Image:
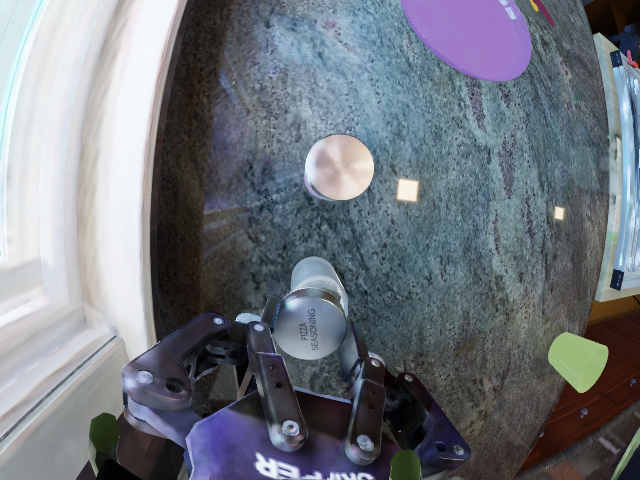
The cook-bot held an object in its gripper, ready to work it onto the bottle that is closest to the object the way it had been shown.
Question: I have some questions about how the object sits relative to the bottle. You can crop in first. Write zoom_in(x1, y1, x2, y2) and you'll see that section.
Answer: zoom_in(220, 260, 380, 420)
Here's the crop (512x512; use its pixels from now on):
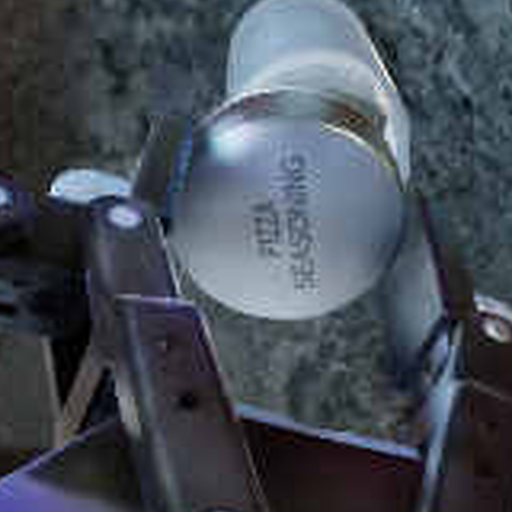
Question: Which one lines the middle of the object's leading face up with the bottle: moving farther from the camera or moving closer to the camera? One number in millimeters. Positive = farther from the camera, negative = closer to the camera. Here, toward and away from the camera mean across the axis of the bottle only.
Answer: 2.4
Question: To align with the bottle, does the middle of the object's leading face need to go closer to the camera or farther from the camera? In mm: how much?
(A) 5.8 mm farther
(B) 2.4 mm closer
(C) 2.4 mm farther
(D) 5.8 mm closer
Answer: C
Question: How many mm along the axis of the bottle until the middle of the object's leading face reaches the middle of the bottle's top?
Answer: 15.1 mm
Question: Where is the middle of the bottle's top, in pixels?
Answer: (322, 166)
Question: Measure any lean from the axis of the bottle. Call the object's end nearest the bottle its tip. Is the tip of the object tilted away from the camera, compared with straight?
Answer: No
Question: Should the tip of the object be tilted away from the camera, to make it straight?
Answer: Yes
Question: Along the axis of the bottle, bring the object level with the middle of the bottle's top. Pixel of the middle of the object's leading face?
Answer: (283, 162)
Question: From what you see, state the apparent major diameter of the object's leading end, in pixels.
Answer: 225
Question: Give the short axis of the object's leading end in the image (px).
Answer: 196
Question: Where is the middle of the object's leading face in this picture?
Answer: (286, 191)
